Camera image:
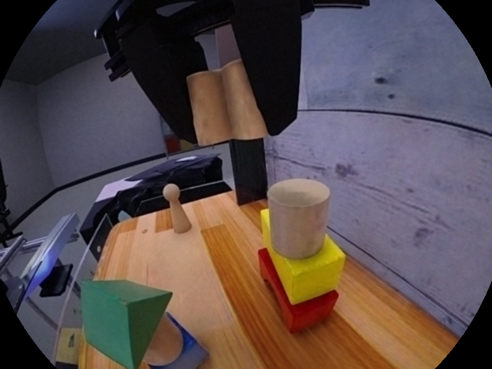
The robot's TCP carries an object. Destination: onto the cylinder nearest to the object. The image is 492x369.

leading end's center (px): [240, 134]
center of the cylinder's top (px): [298, 190]
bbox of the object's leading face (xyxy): [194, 125, 278, 147]
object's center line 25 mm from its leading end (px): [228, 71]
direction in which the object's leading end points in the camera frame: [0.18, 0.90, 0.40]
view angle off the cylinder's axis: 65 deg
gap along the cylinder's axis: 26.8 mm
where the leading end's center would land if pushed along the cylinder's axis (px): [248, 197]
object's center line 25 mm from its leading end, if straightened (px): [232, 71]
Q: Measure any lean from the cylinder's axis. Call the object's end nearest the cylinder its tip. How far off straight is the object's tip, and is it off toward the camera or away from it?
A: 2°, away from the camera
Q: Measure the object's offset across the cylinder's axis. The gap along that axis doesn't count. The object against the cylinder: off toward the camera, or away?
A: toward the camera
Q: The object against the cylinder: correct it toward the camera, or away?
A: away
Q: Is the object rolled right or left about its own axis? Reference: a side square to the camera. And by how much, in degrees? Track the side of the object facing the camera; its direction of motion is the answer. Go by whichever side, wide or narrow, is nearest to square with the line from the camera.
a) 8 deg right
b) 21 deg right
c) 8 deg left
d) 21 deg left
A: d
